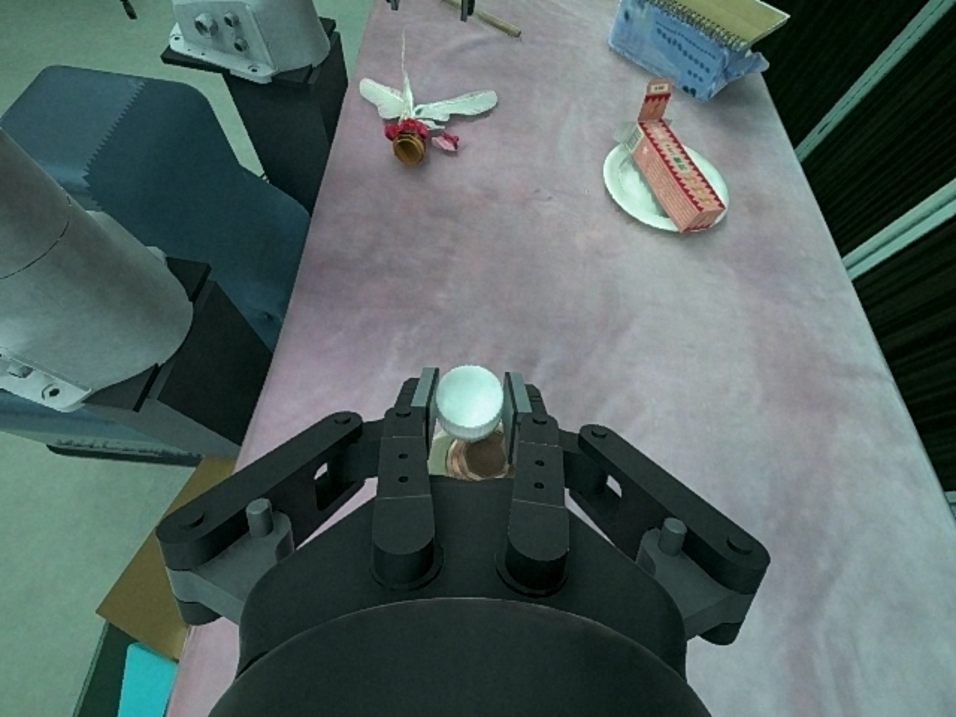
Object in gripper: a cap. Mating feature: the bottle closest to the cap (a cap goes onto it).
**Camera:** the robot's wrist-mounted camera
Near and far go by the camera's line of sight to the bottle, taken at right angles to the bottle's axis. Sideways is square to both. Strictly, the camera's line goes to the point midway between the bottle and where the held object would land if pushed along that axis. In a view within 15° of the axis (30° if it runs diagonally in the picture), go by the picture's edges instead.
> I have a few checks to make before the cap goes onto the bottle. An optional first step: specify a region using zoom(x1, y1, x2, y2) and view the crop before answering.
zoom(400, 360, 580, 540)
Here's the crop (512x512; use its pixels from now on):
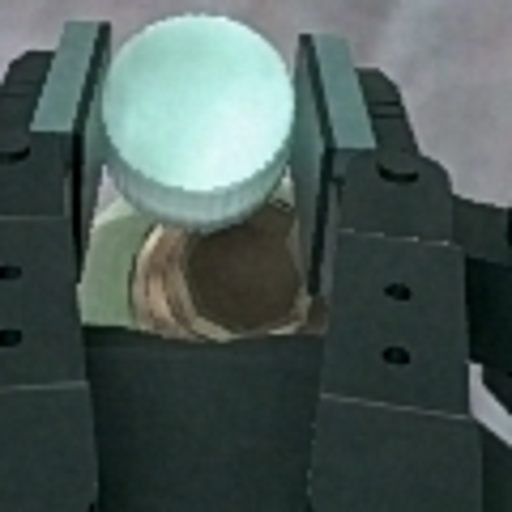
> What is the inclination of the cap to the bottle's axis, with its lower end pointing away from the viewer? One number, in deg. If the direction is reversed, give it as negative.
-2
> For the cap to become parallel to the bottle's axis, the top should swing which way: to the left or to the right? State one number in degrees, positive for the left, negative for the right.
-5
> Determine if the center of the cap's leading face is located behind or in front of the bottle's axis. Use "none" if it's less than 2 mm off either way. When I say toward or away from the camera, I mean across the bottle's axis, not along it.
behind
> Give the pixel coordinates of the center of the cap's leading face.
(196, 141)
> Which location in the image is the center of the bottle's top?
(250, 264)
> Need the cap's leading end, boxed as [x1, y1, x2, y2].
[102, 57, 290, 232]
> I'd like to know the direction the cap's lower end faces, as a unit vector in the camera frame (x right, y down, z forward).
[-0.03, 0.49, 0.87]
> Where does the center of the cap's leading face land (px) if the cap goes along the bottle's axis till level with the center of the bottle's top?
(188, 171)
